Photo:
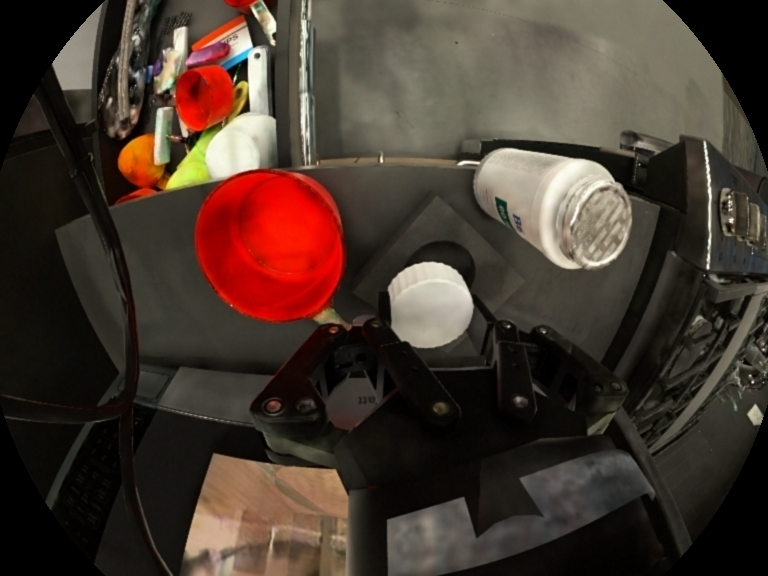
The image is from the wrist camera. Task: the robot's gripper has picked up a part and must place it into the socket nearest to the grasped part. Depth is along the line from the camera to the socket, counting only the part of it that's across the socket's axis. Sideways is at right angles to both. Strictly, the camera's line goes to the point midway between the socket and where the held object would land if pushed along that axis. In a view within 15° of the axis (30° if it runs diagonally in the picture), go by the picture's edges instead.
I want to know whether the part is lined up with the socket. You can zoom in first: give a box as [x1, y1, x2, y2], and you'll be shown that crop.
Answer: [300, 180, 520, 400]
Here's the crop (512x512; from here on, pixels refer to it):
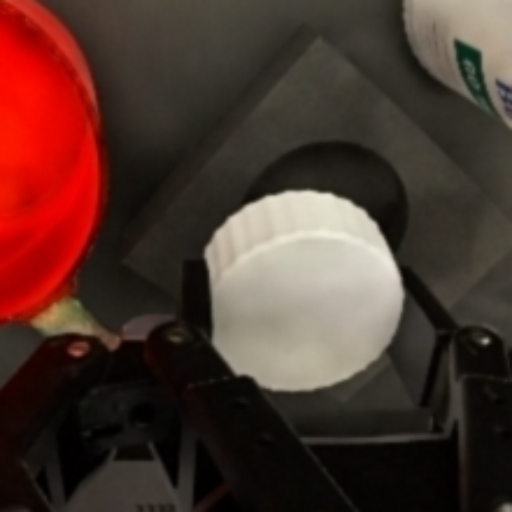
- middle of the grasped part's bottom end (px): [295, 275]
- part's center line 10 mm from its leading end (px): [301, 298]
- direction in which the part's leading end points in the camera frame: [-0.03, -0.54, 0.84]
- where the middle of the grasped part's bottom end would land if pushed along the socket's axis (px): [282, 236]
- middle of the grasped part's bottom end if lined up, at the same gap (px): [343, 261]
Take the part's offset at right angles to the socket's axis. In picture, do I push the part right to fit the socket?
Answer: Yes
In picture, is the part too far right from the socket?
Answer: No
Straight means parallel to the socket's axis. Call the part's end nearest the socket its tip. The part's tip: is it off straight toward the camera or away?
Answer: Toward, by 2.3°.
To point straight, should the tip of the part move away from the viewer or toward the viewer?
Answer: away
